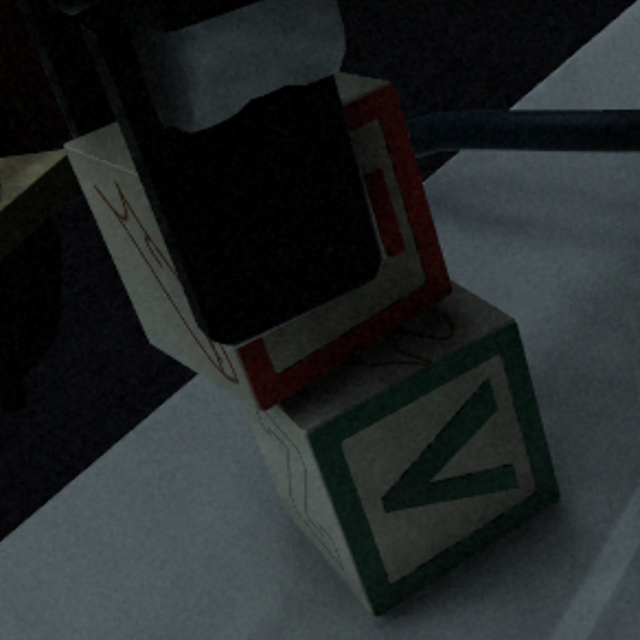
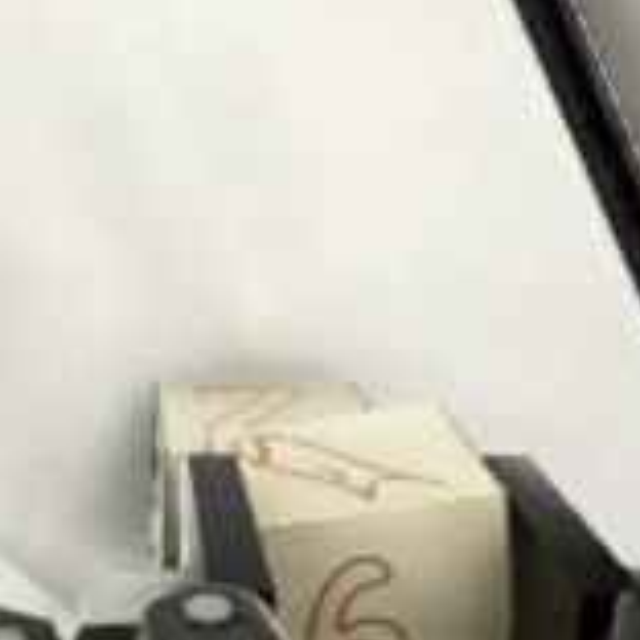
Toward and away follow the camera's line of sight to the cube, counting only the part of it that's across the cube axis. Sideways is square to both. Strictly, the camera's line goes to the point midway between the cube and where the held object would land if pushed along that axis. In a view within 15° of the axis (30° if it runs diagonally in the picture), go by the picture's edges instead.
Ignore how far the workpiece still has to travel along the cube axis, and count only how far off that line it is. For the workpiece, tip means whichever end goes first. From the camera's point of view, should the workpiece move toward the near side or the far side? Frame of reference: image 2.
Toward the far side.

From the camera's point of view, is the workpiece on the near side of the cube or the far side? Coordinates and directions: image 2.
The near side.

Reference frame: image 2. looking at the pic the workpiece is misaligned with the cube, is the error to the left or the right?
to the right

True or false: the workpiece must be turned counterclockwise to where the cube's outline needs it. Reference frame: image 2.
False
